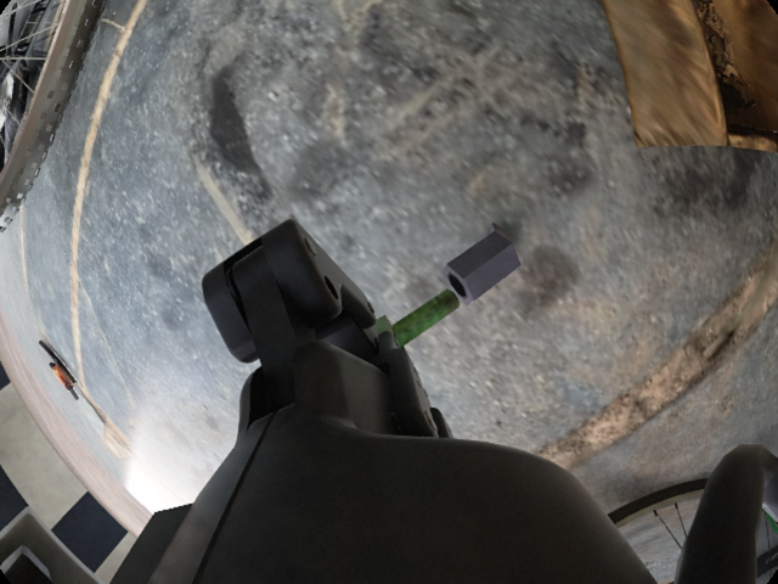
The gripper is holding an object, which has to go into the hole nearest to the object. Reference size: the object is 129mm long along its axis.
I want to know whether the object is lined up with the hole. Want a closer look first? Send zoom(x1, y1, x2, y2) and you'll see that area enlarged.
zoom(410, 220, 540, 350)
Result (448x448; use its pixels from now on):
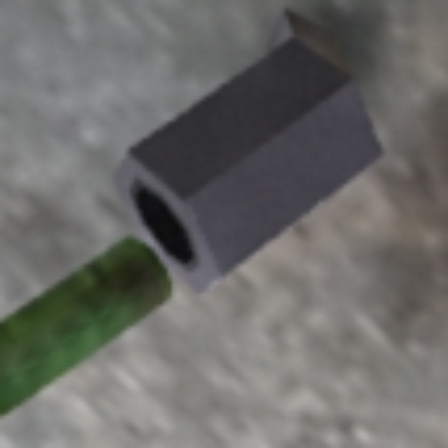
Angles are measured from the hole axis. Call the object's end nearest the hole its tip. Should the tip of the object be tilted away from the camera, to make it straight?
No
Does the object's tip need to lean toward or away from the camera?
It needs to lean toward the camera.
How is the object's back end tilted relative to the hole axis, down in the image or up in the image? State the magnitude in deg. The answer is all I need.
up, 1°
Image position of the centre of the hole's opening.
(163, 225)
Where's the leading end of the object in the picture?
(151, 266)
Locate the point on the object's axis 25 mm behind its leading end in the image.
(26, 351)
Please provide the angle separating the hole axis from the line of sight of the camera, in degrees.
71°
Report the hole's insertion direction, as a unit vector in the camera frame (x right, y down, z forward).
[0.82, -0.55, 0.15]
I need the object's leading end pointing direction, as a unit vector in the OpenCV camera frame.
[0.82, -0.52, 0.24]
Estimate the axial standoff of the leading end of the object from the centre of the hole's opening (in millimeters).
5.6 mm
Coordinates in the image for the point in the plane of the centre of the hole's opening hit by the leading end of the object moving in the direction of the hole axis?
(178, 246)
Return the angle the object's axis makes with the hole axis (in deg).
6°
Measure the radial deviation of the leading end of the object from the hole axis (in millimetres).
4.1 mm
